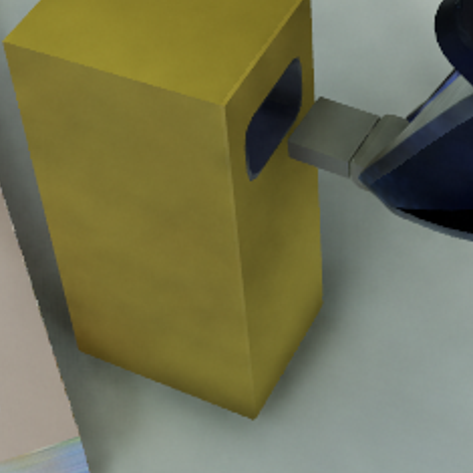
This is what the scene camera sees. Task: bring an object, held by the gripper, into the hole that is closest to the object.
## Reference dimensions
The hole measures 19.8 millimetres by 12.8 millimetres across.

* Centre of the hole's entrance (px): (274, 118)
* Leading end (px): (303, 126)
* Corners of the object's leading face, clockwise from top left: (319, 94), (321, 112), (287, 158), (285, 140)
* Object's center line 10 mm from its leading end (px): (354, 144)
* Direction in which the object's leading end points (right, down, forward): [-0.83, -0.32, 0.46]
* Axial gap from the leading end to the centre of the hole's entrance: 2.5 mm
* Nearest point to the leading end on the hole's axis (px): (288, 122)
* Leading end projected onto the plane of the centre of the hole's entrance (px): (290, 122)
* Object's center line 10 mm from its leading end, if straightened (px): (356, 141)
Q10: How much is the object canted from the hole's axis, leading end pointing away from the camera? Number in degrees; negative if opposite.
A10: 3
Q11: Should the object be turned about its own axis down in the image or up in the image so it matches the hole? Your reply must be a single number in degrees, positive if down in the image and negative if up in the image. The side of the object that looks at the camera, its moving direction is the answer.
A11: -4
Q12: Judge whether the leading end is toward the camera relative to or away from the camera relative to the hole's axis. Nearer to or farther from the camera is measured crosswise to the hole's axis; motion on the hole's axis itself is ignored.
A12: Away
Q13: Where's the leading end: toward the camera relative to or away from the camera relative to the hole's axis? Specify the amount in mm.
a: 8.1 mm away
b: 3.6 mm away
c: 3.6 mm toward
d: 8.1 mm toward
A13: a
